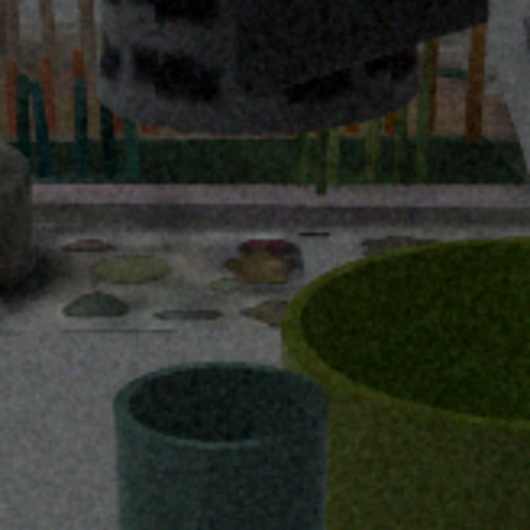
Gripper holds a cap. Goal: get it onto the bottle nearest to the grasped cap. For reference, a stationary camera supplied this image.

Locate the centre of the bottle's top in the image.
(220, 402)

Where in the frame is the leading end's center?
(258, 86)

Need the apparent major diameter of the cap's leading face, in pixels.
324

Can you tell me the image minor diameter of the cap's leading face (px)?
90

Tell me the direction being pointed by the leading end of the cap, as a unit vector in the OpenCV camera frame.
[0.04, 0.89, 0.46]

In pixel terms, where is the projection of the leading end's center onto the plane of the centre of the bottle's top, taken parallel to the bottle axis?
(257, 414)

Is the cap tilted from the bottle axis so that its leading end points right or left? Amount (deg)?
1° right

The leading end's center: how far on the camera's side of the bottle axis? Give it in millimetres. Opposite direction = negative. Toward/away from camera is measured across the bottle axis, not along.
2.7

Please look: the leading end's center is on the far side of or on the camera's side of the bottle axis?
Camera's side

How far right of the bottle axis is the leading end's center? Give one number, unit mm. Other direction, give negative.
3.4

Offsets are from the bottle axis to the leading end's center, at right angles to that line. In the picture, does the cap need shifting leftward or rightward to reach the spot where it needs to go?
It needs shifting leftward.
